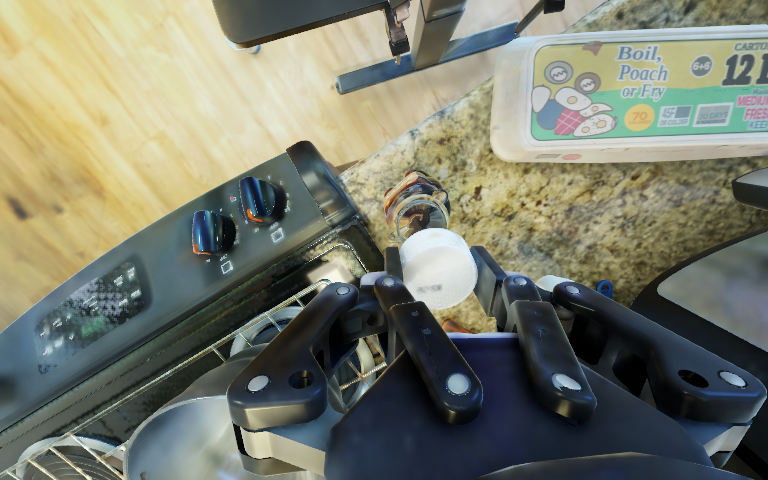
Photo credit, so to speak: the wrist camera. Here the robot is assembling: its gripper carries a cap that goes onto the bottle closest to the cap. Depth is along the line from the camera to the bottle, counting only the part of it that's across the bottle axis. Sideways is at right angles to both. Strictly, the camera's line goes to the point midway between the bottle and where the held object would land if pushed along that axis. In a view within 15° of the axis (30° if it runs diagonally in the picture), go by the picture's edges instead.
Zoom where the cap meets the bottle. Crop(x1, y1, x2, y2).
crop(380, 160, 510, 290)
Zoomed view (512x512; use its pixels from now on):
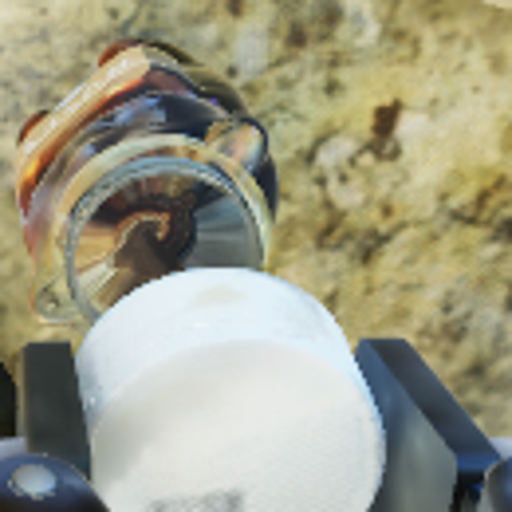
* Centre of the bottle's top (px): [166, 266]
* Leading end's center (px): [208, 396]
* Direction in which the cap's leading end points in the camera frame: [-0.02, -0.46, 0.89]
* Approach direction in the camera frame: [0.03, -0.29, 0.96]
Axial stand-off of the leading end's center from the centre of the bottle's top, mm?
Can't tell exactly at this size: roughly 32 to 54 mm. A closer look would settle it.
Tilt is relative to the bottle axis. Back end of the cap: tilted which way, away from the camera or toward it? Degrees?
Away from the camera, 11°
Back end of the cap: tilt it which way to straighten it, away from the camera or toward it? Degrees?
Toward the camera, 11°
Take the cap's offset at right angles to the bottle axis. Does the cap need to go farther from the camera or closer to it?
Closer to the camera, by 10 mm.
